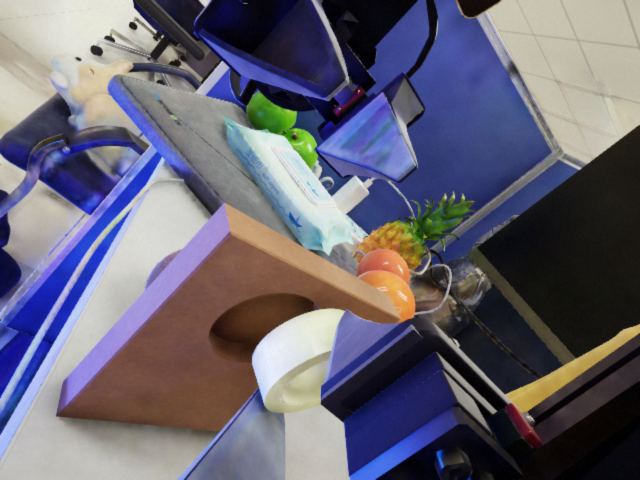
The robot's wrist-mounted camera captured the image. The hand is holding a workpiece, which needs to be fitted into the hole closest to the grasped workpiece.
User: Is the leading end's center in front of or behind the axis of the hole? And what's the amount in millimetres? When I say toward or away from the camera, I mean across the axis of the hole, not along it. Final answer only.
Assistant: 0.8 mm in front
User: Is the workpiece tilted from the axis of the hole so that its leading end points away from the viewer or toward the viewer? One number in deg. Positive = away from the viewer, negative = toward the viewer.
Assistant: -4
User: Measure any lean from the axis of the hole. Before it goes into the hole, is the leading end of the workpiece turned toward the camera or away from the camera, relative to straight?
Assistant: toward
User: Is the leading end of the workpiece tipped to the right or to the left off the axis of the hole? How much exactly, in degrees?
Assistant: 6° left
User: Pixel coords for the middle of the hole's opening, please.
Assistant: [266, 330]
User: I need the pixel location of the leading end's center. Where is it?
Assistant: [304, 343]
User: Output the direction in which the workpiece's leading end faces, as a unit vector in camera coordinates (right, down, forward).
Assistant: [-0.39, -0.66, 0.64]
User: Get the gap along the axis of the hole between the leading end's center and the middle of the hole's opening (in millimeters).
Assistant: 12.3
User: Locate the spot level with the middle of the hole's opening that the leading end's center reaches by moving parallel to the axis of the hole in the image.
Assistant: [297, 319]
